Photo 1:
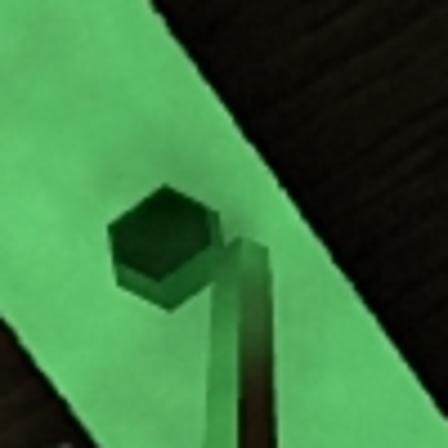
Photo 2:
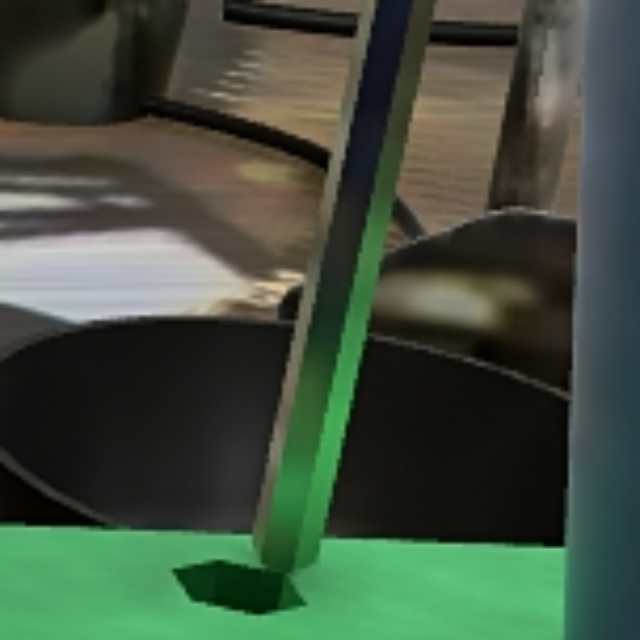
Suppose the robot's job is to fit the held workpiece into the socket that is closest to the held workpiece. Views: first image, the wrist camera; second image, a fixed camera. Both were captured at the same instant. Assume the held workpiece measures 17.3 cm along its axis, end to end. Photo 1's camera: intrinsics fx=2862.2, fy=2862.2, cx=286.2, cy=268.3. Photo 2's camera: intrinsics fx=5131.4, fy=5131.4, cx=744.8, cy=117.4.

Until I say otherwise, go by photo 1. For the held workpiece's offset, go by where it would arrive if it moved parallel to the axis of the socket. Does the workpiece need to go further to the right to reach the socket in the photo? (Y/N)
N
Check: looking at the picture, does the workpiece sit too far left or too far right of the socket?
Too far right
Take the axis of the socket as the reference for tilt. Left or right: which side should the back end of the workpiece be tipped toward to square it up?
Right
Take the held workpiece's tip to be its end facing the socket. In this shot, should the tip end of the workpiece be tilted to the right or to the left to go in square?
It should be tilted to the left.
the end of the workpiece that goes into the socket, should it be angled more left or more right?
left
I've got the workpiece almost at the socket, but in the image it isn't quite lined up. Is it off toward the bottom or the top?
bottom
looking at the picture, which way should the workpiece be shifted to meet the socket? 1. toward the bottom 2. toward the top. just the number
2
